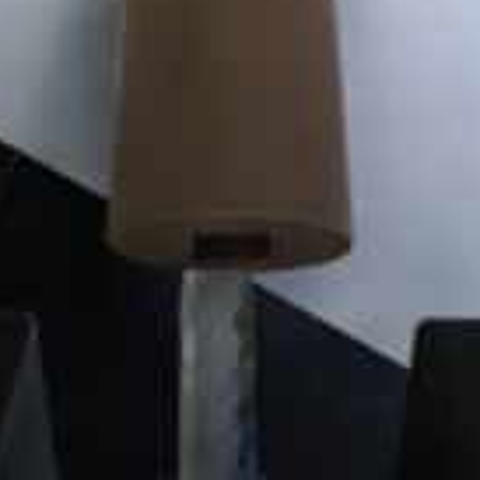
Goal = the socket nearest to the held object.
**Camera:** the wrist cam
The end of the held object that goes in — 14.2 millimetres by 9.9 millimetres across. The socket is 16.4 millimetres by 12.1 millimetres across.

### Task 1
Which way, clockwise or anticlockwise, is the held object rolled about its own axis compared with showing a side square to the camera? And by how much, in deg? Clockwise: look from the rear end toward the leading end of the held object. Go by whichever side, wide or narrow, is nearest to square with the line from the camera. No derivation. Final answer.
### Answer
clockwise, 3°
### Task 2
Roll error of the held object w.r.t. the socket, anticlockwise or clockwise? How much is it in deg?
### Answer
clockwise, 4°
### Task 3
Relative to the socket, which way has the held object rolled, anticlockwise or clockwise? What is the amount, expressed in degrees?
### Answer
clockwise, 4°
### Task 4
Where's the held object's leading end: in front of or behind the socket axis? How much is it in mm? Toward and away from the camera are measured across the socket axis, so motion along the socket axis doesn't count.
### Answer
Hard to tell from this view: probably between 2.0 mm in front and 8.0 mm behind. A closer look or another angle would help.
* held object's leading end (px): (215, 277)
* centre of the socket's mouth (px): (230, 246)
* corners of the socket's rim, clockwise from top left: (187, 233), (270, 234), (269, 259), (192, 258)
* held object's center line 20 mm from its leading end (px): (215, 436)
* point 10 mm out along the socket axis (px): (230, 320)
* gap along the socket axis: 4.3 mm
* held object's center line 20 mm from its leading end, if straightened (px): (215, 435)
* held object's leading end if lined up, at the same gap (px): (230, 277)
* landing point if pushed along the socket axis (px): (215, 246)
